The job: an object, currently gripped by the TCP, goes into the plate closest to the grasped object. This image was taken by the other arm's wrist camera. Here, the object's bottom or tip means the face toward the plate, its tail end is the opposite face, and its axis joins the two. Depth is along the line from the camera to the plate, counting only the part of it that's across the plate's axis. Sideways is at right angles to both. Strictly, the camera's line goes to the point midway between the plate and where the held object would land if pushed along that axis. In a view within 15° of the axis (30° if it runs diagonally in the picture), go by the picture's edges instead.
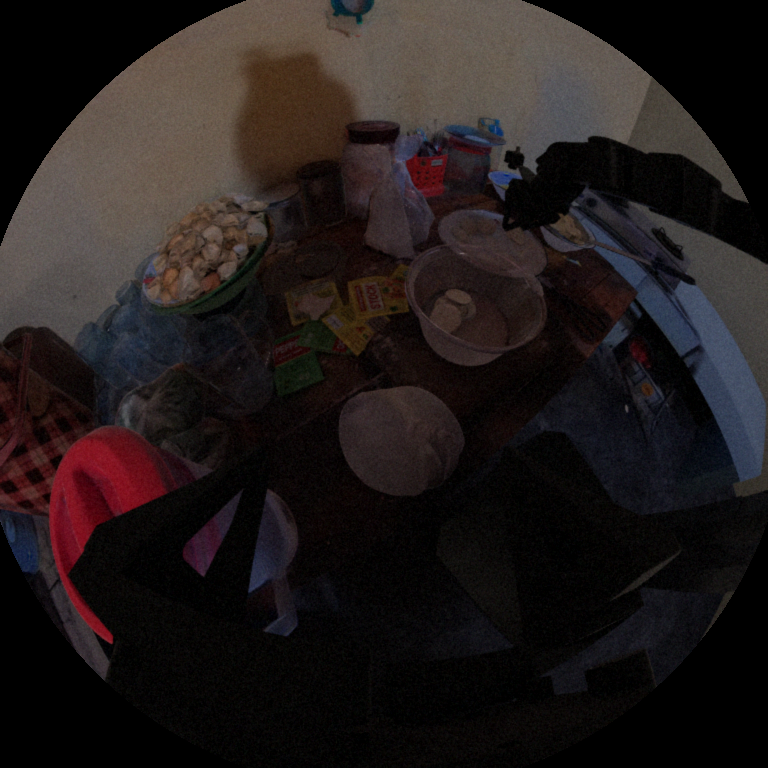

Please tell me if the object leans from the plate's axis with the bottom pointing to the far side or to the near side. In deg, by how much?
14° to the far side
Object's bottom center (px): (513, 232)
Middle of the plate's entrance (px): (497, 240)
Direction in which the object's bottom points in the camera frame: [-0.10, 0.12, 0.99]
